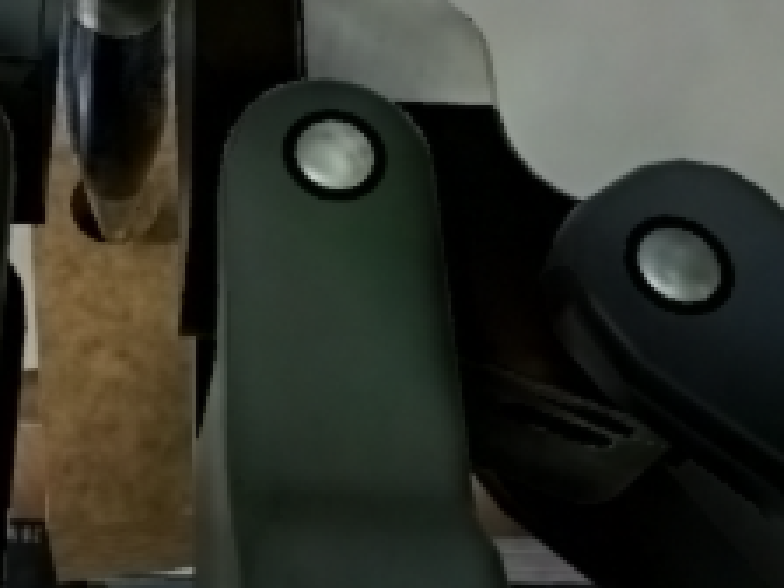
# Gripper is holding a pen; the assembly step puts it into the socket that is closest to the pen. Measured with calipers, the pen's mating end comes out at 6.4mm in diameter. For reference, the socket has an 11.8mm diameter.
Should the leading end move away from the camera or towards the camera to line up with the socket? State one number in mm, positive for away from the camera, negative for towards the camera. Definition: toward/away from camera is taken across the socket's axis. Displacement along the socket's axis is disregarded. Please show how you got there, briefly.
Leading end at [114, 234], socket at [114, 203]
Gap along the axis ≈ 5.0 mm
Pushed straight in, it lands at [115, 252]
Its miss has a component of 48.7 px towards the camera
Scale that way ≈ 6.81 px/mm
Offset = 48.7 / 6.81 = 7.2 mm
=> +7.2
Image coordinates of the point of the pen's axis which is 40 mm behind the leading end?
[116, 59]
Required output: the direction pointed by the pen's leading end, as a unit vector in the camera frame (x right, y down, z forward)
[-0.03, 0.56, 0.82]
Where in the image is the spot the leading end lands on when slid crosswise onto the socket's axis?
[114, 185]
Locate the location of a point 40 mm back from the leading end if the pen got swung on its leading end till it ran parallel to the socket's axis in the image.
[109, 58]
